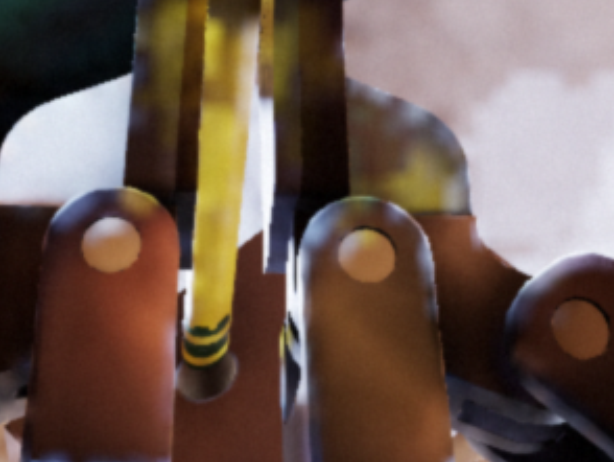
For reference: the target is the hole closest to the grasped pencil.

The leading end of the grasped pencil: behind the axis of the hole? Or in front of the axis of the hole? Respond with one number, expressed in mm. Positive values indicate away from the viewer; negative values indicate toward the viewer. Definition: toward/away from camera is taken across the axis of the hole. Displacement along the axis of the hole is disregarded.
1.9

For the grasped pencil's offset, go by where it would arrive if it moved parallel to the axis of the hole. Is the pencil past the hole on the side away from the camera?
Yes

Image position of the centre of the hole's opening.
(206, 373)

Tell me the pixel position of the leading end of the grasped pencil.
(206, 355)

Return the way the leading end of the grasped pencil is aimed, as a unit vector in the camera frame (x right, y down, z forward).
[-0.06, 0.66, 0.75]

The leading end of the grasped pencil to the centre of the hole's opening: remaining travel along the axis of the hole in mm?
2.6 mm

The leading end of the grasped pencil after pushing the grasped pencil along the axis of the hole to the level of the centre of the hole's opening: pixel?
(205, 363)
